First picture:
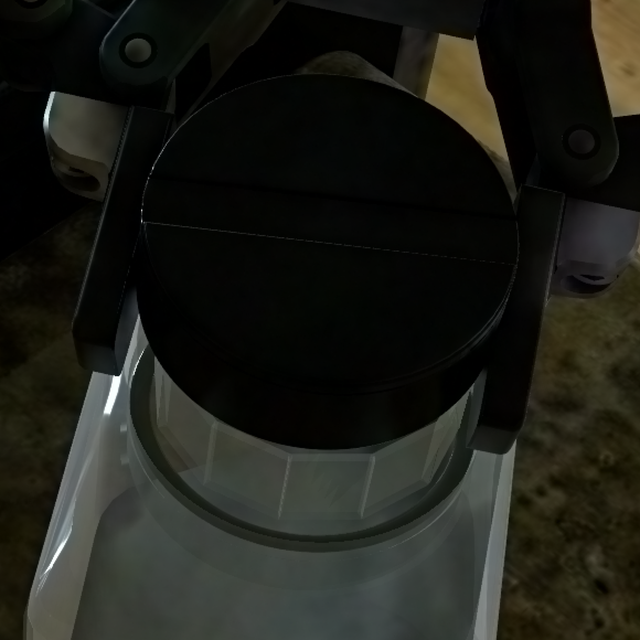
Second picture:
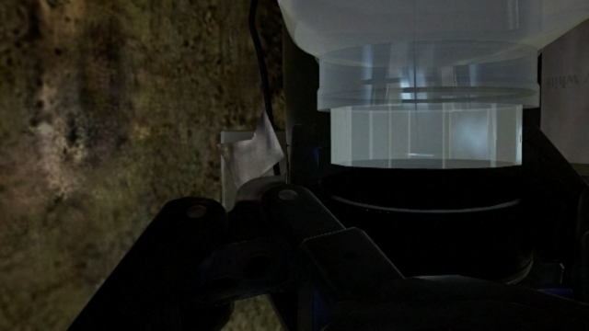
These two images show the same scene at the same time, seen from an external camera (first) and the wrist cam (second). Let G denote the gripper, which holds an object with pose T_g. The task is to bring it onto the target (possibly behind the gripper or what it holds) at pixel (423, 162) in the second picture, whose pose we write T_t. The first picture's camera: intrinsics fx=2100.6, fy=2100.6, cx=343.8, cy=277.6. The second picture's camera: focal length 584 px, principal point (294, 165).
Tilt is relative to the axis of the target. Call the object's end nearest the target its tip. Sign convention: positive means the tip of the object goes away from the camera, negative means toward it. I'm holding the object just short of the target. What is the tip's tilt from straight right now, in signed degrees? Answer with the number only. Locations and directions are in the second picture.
-8
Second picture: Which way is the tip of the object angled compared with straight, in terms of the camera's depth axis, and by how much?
Toward the camera, 8°
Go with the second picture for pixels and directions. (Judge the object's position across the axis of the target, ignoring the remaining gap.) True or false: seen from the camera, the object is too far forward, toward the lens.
True
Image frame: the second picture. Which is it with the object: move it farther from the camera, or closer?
Move it farther from the camera, 4.1 mm.
